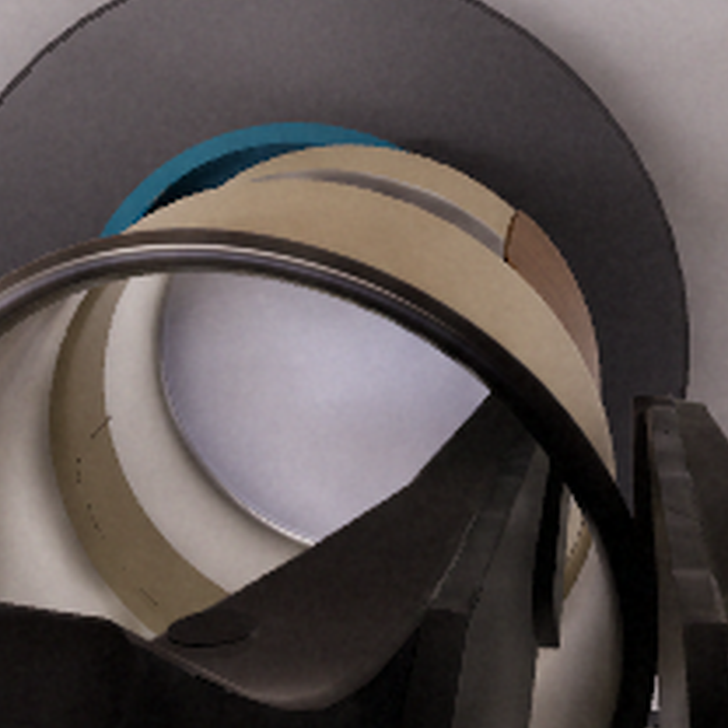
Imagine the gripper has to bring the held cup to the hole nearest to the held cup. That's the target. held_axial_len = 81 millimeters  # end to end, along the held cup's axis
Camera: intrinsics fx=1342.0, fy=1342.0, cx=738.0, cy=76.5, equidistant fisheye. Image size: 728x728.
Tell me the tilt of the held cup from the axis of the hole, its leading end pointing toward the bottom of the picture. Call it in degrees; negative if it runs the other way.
-7

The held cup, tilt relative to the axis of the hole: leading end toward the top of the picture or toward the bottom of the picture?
up

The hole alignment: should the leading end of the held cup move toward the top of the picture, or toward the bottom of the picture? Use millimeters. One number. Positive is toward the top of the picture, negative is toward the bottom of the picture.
-2.2

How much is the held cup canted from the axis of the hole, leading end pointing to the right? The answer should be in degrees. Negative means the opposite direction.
10

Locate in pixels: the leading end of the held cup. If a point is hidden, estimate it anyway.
(365, 363)

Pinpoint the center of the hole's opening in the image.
(301, 358)

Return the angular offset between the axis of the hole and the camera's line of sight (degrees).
13

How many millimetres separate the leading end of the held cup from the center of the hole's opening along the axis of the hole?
Can't tell exactly from nearly end-on: roughly 0 to 19 mm. A look from the side would help.

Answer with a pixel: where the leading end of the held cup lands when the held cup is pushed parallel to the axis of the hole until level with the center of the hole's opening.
(364, 343)

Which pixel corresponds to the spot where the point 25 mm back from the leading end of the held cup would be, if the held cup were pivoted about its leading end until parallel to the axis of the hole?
(367, 404)
